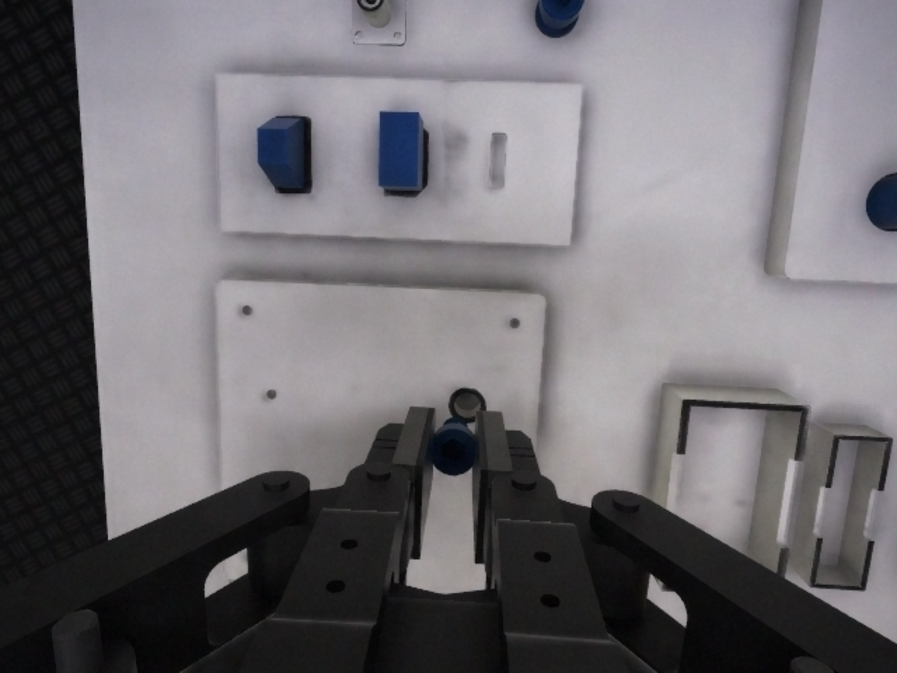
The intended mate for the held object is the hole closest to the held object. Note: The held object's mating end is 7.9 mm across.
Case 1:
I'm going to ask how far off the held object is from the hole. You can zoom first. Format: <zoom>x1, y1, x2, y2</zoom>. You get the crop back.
<zoom>380, 360, 530, 510</zoom>
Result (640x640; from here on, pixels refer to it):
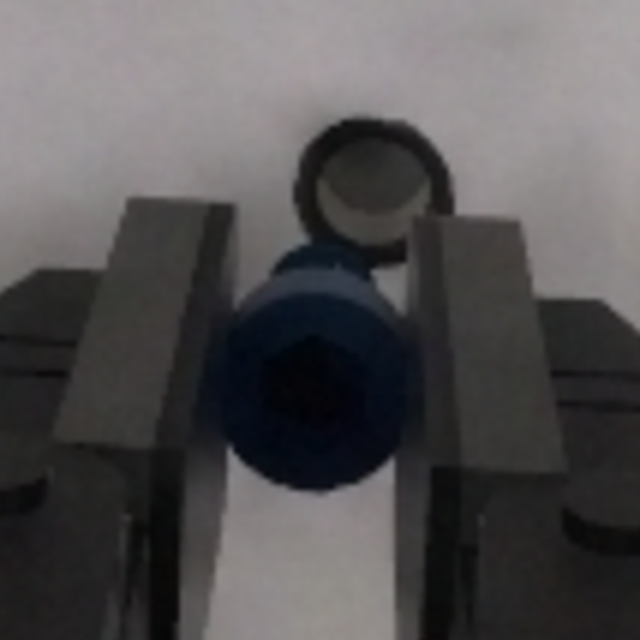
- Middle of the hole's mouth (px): x=373, y=193
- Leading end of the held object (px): x=321, y=294
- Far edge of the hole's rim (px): x=368, y=247
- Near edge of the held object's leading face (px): x=326, y=239
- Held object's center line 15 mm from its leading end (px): x=317, y=343
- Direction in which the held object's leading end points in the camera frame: [0.03, -0.06, 1.00]
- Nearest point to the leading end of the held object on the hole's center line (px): x=368, y=277
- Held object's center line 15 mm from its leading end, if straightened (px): x=313, y=369
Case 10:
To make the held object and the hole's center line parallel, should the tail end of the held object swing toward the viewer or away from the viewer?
Away
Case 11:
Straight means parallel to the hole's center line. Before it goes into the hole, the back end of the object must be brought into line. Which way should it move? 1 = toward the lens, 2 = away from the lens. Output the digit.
2
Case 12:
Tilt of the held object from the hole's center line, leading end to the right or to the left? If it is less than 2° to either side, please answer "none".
none
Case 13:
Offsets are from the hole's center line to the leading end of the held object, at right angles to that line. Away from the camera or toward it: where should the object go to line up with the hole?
Toward it
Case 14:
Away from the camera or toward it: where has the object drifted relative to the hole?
Away from it
